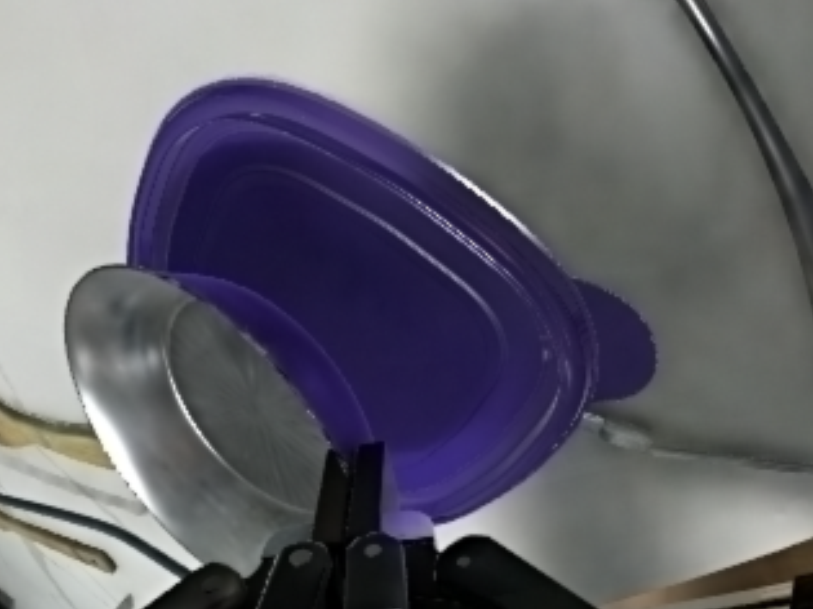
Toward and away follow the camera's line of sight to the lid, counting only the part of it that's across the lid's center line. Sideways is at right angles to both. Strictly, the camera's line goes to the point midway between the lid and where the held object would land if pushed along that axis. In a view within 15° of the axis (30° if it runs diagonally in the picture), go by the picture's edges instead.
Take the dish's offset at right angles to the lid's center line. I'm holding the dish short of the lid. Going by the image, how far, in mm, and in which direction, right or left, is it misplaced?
2.0 mm, left
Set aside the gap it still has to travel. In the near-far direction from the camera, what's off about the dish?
It's too far from the camera.
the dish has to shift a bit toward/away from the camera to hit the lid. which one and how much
toward, 6.1 mm
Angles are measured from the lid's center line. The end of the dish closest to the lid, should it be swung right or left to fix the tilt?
It should be swung left.
